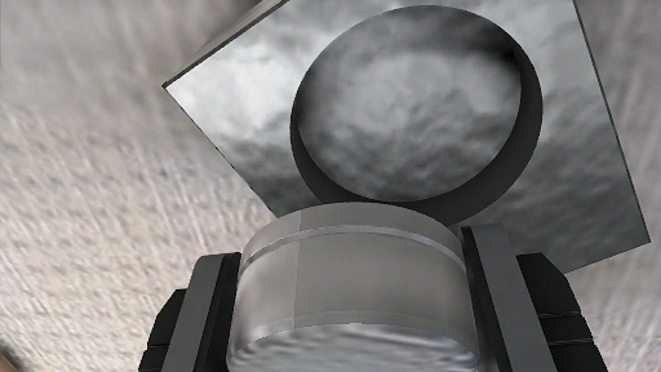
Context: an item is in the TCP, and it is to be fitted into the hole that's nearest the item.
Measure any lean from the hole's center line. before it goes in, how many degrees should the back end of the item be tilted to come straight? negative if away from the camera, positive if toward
+15.5°

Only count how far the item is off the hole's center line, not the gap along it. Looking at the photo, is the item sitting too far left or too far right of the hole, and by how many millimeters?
Too far left, 14.1 mm

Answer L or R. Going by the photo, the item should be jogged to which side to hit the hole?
R

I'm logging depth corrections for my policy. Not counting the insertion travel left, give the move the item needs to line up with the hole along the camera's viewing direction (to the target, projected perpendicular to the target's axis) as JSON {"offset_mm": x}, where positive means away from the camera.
{"offset_mm": -19.1}

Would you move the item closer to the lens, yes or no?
Yes

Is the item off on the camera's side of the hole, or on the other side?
the other side
